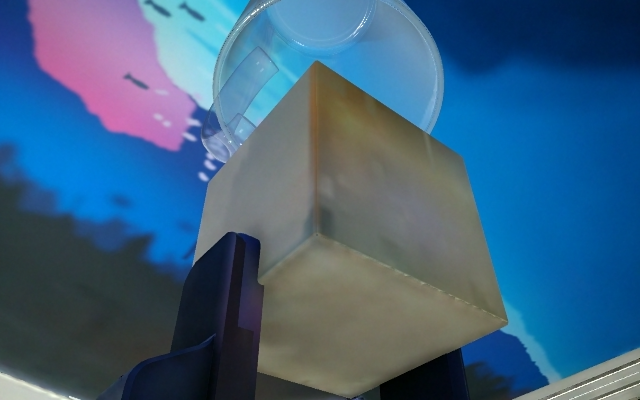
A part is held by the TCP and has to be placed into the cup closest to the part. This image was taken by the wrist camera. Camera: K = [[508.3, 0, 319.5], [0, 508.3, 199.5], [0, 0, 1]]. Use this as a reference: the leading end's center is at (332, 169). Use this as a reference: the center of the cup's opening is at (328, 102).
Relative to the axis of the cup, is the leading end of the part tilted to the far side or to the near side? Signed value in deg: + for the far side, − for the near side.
-8
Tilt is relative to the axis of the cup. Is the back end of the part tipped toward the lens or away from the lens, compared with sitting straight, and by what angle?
Away from the lens, 8°
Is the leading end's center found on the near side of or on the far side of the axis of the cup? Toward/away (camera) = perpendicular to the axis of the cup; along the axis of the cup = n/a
Near side
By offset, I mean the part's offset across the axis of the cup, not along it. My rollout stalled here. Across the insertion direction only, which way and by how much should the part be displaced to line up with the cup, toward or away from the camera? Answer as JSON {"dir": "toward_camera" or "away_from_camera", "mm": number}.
{"dir": "away_from_camera", "mm": 15.0}
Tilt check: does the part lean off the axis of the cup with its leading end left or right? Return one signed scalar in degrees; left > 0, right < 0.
-1
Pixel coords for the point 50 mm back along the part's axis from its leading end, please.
(339, 336)
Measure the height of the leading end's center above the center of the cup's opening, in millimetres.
64.4 mm
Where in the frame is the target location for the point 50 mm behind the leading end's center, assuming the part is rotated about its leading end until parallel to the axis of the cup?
(343, 317)
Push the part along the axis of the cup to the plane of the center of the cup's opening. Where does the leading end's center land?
(325, 67)
